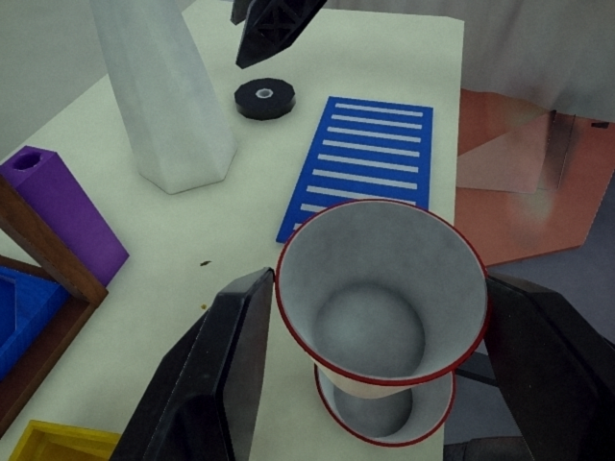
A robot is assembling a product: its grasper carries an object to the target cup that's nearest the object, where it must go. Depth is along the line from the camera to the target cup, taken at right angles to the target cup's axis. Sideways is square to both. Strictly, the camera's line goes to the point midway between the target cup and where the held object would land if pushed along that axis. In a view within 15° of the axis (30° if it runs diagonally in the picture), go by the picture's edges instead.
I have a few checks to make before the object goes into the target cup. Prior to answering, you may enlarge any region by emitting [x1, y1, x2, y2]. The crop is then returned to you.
[200, 171, 490, 461]
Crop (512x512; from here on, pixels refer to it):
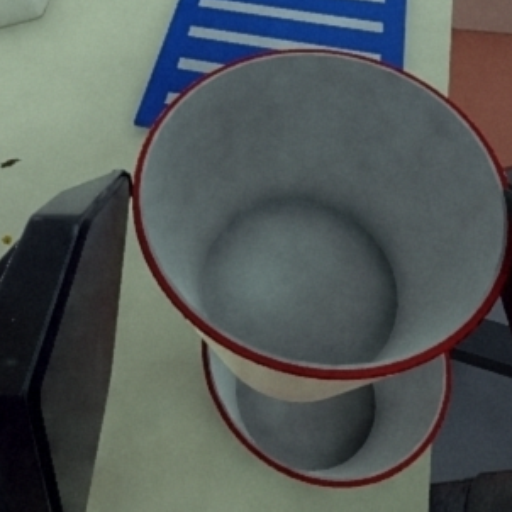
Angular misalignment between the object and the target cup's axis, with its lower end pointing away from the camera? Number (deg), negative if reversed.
1
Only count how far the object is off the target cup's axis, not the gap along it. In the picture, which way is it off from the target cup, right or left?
left
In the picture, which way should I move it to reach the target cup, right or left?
right
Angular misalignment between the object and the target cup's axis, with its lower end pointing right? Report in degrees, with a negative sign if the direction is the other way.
1
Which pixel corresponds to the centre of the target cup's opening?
(324, 346)
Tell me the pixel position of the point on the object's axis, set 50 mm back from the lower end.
(317, 183)
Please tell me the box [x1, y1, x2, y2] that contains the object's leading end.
[206, 232, 381, 403]
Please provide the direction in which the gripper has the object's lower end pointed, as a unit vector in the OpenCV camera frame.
[0.06, 0.62, 0.78]
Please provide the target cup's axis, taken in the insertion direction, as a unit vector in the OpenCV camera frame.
[0.02, 0.63, 0.78]
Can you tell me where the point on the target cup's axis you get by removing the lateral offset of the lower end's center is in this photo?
(333, 323)
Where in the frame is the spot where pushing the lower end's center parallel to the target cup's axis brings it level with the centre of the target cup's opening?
(286, 334)
